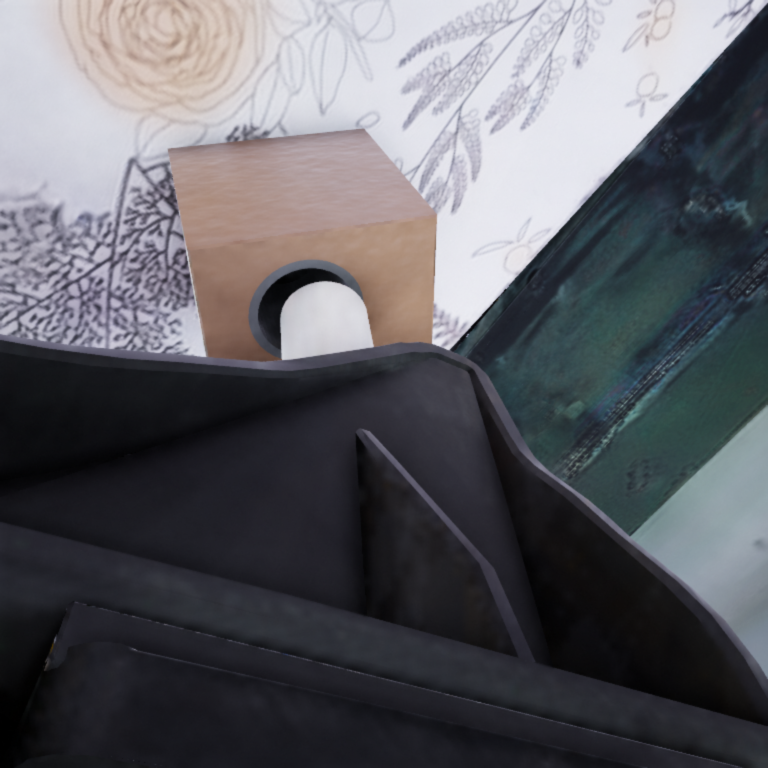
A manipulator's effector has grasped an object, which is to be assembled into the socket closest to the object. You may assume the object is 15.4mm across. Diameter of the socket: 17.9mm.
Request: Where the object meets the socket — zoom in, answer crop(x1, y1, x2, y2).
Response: crop(190, 240, 410, 460)
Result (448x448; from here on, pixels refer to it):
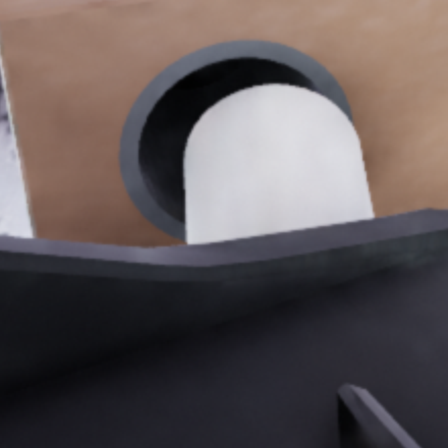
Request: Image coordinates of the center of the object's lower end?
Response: (272, 155)
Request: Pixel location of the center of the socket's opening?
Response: (238, 148)
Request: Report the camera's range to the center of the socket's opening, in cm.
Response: 13.8 cm
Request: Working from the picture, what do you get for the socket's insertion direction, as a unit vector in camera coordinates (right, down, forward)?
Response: [-0.29, -0.57, 0.77]
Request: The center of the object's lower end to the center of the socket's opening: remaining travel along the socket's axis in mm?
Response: 3.1 mm
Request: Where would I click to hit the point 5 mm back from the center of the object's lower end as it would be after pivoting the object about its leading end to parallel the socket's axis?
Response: (285, 184)
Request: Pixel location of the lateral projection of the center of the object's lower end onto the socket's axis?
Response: (246, 166)
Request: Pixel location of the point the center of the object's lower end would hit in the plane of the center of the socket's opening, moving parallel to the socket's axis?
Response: (264, 137)
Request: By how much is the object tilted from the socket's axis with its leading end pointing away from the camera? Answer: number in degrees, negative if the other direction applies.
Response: 0
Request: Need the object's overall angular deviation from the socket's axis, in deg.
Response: 10°
